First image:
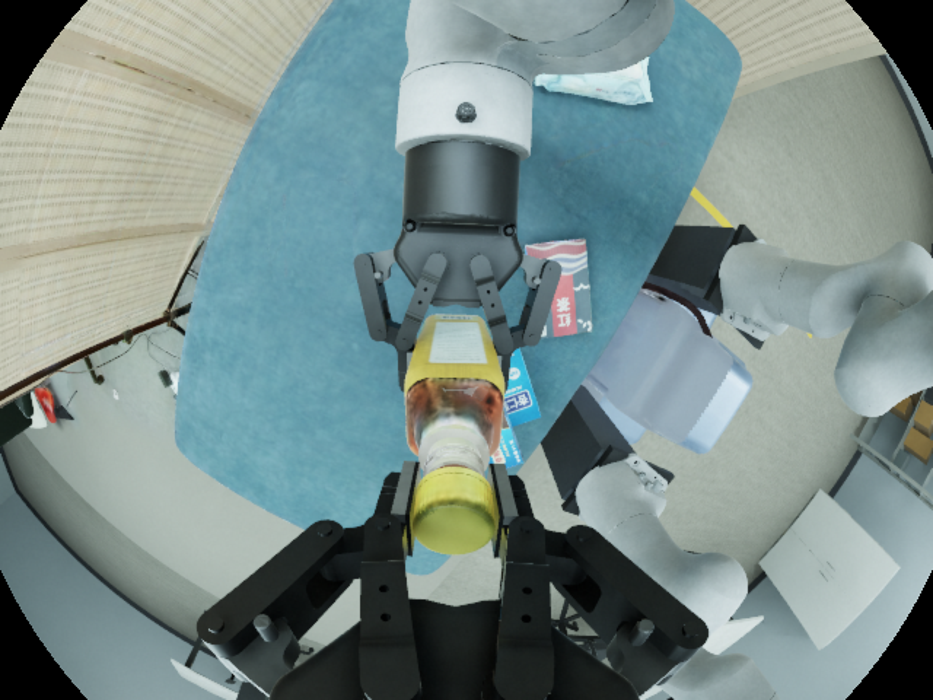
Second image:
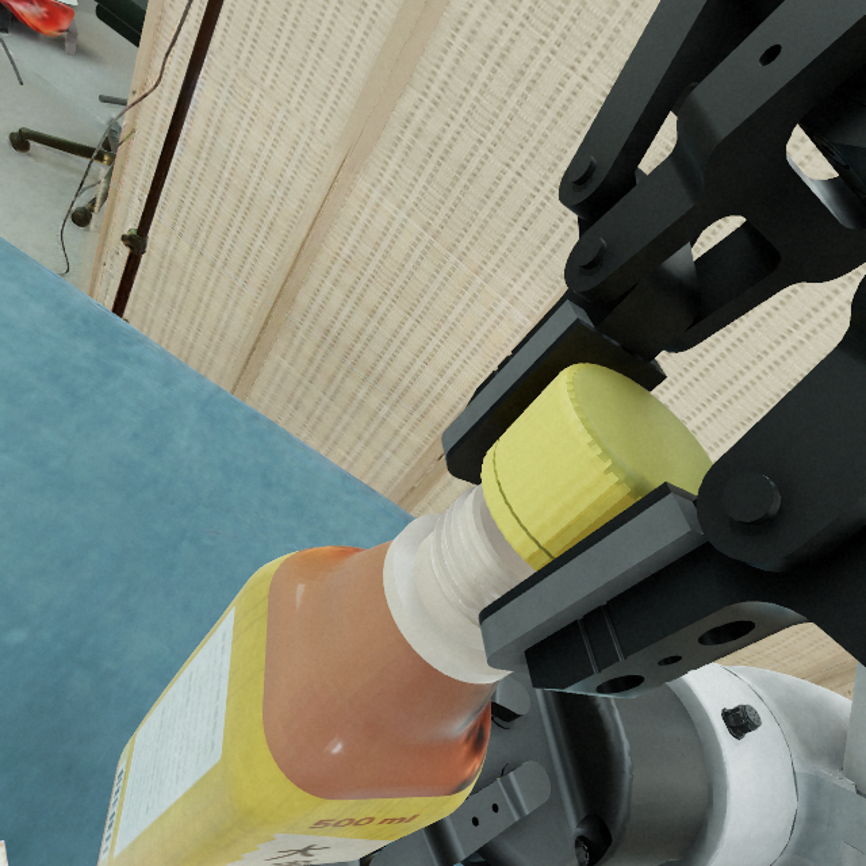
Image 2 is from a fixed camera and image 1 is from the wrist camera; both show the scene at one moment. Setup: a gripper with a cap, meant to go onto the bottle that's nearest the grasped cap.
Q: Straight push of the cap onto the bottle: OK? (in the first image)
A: Yes. It's lined up and straight, so guide it straight on.
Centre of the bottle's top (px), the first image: (454, 484)
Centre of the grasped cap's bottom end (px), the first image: (454, 494)
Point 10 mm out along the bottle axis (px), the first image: (453, 499)
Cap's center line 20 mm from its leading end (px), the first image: (453, 530)
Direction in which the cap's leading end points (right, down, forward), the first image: [-0.03, -0.35, 0.94]
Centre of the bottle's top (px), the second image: (531, 535)
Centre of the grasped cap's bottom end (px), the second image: (556, 514)
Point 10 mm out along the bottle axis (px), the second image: (570, 502)
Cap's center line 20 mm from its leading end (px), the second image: (642, 438)
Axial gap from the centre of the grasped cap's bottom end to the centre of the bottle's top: 7 mm
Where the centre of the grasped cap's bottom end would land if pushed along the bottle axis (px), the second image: (531, 535)
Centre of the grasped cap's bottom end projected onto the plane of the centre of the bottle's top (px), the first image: (454, 484)
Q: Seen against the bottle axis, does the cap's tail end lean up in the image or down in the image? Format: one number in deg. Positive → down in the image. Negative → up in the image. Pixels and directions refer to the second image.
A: -1
